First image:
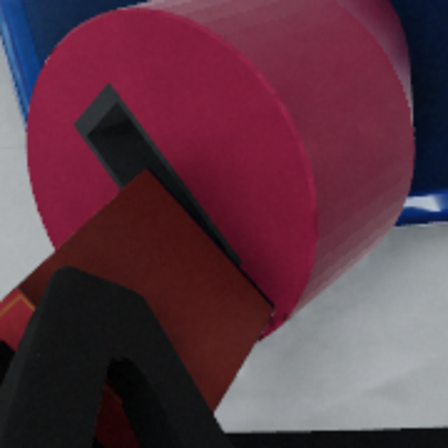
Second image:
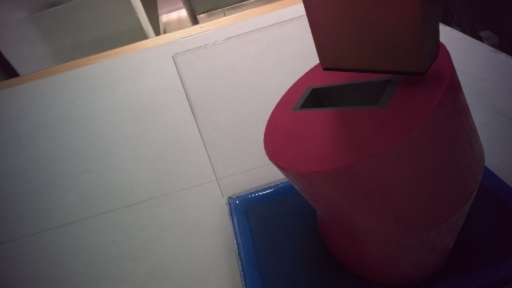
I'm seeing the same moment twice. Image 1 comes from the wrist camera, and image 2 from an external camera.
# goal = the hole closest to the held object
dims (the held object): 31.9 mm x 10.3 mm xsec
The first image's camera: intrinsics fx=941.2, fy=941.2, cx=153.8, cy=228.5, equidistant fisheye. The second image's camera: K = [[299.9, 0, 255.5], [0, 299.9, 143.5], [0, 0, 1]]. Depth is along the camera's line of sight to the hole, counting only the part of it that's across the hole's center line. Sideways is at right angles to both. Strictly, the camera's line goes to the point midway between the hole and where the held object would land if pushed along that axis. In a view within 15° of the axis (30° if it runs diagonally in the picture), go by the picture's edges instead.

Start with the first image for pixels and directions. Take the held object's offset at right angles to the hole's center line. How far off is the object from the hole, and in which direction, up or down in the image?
12.7 mm down
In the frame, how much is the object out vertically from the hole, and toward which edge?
12.7 mm, toward the bottom edge
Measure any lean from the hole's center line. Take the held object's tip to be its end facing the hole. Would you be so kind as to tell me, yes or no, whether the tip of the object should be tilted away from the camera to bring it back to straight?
No
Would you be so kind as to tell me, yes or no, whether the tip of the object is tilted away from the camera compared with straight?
Yes
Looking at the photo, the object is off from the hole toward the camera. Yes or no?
Yes
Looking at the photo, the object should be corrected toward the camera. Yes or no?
No
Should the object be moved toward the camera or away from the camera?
away from the camera
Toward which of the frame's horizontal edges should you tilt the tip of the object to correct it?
Toward the bottom edge
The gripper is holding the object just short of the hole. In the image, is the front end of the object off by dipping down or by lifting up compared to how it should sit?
up
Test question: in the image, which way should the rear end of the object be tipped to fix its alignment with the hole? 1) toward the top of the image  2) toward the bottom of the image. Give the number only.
1
